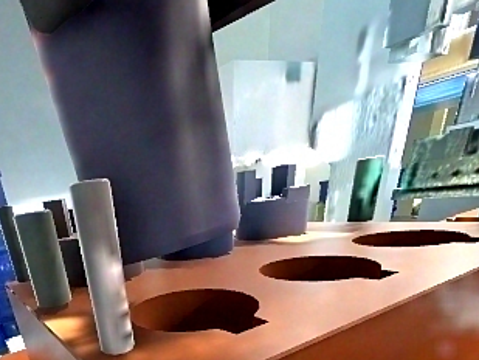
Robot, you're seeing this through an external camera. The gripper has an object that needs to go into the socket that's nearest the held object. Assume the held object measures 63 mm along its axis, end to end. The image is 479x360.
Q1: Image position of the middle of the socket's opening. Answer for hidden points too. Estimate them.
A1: (197, 308)
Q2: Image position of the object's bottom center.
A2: (171, 246)
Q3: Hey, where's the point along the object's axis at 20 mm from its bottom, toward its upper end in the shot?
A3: (145, 139)
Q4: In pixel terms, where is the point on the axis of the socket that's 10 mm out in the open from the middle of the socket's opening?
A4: (195, 262)
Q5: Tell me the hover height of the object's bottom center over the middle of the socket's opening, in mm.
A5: 13
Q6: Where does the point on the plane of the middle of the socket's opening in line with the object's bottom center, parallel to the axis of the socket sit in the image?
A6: (176, 306)
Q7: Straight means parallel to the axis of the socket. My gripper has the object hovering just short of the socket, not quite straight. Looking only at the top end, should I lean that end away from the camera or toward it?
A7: Toward the camera.
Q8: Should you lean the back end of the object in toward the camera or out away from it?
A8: toward
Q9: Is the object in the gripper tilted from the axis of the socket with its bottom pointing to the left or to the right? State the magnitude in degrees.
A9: 9° right
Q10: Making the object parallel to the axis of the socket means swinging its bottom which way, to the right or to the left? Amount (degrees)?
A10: 9° left
